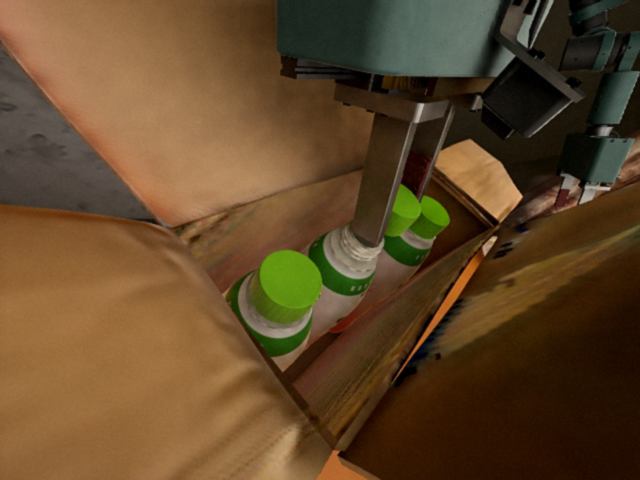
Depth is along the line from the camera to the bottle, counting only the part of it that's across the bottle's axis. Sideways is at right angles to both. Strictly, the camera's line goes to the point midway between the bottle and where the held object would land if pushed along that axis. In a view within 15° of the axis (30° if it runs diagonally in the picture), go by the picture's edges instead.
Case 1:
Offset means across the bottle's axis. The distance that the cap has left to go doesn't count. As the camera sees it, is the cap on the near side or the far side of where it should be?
the far side

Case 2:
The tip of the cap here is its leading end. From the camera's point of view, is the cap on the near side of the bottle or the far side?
The far side.

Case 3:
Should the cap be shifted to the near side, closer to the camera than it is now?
Yes
